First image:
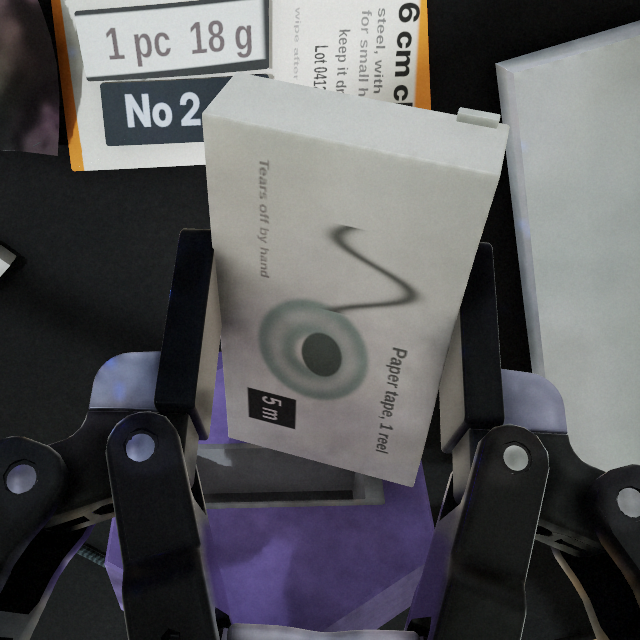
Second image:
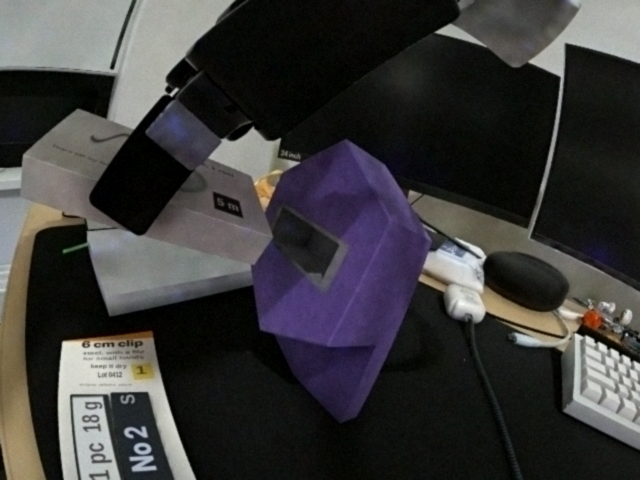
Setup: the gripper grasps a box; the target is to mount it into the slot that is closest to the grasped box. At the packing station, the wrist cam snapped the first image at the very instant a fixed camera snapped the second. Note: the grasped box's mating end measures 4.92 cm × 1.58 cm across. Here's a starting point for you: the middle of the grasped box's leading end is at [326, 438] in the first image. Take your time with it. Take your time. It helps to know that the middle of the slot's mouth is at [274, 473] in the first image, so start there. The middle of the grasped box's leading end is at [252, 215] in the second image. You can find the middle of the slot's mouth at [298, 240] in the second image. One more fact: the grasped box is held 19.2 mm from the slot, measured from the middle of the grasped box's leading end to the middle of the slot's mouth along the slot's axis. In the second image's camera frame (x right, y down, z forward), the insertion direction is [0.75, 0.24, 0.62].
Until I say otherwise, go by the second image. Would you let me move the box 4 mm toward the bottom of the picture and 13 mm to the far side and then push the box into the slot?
No. That move goes the wrong way. Roll the box 19° counterclockwise, as seen from its tail end. Shift the box 4 mm toward the bottom of the picture and 13 mm to the near side. Then slide it straight in.

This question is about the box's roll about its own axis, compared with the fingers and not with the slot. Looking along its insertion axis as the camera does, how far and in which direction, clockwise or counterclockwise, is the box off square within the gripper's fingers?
It's 14° clockwise off square in the fingers.

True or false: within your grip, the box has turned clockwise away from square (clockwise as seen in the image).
True
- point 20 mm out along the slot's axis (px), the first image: [274, 432]
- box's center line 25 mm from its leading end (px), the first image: [333, 378]
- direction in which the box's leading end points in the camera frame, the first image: [-0.05, 0.69, 0.72]
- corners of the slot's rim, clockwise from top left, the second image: [282, 206], [339, 244], [320, 284], [269, 237]
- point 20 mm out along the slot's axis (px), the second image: [260, 228]
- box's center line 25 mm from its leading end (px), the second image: [201, 197]
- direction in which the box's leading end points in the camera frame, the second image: [0.74, 0.25, 0.63]
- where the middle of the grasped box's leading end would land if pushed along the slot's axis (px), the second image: [286, 226]
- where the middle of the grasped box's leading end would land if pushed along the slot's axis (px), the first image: [322, 477]

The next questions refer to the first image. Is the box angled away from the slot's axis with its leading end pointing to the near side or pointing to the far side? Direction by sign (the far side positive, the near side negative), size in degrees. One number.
1

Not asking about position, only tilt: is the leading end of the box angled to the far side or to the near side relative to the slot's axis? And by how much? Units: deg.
1° to the far side

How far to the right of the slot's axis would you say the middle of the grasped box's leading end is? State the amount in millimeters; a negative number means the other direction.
14
